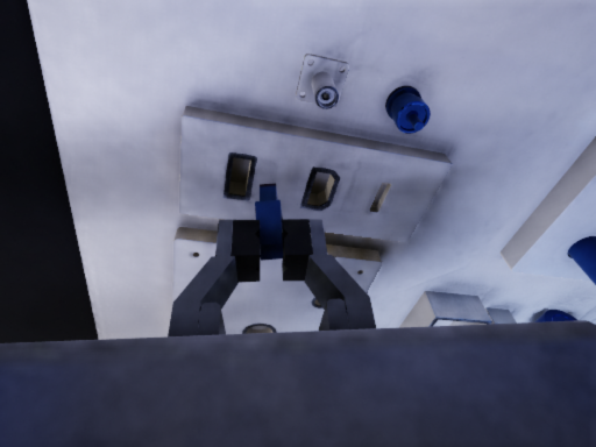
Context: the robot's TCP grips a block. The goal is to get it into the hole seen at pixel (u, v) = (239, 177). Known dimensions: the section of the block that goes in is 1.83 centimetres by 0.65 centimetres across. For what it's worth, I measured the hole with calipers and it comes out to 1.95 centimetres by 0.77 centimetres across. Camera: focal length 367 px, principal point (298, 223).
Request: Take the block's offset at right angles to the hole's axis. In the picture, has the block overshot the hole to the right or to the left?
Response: It has overshot to the right.
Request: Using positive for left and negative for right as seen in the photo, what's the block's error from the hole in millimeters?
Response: -13.1 mm
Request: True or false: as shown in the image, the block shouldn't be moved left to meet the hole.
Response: False
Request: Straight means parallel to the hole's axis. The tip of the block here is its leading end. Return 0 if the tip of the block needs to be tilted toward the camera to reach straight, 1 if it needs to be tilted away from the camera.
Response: 1
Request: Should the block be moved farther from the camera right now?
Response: No
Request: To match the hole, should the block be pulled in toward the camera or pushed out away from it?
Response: Pulled in
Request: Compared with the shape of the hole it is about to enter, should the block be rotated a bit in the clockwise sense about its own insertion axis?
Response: Yes
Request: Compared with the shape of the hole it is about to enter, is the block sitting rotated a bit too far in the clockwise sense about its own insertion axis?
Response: No
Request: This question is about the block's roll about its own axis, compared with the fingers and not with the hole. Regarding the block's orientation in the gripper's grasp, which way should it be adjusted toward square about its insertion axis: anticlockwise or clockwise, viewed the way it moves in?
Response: Clockwise
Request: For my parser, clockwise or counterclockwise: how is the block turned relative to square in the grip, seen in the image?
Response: counterclockwise
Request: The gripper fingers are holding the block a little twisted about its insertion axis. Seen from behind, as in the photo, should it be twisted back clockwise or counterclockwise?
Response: Clockwise
